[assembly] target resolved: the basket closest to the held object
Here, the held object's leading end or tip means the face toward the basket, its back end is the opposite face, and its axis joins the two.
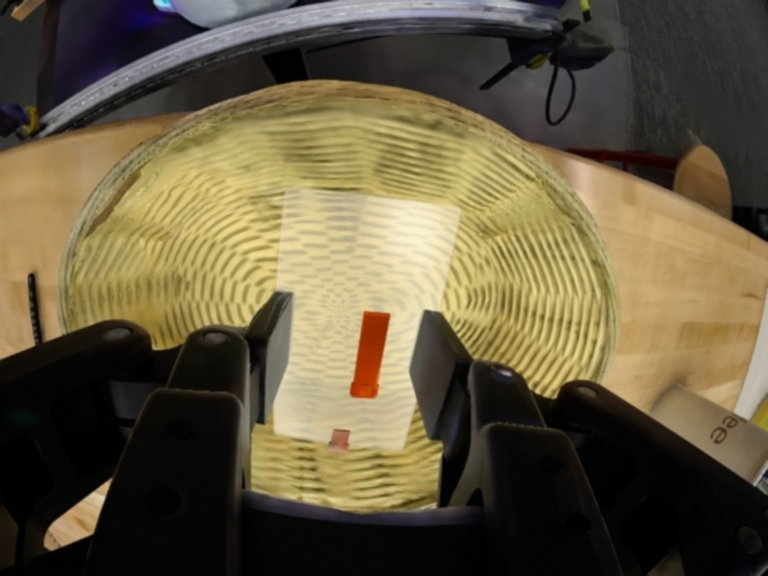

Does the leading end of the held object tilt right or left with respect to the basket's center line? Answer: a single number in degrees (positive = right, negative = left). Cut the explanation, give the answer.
-1

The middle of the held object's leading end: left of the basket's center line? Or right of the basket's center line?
right

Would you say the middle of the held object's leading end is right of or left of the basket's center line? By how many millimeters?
5.7 mm right

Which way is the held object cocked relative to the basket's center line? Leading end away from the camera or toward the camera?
toward

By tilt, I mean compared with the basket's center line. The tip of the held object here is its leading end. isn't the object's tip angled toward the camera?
yes

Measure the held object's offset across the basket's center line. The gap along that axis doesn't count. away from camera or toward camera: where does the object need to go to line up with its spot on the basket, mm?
away from camera, 11.2 mm

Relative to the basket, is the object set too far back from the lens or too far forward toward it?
Too far forward toward the lens, 11.2 mm.
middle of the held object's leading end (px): (352, 341)
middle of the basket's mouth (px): (334, 366)
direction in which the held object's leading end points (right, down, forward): [-0.11, -0.31, 0.94]
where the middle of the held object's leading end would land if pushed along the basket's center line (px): (352, 336)
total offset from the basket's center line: 12.6 mm
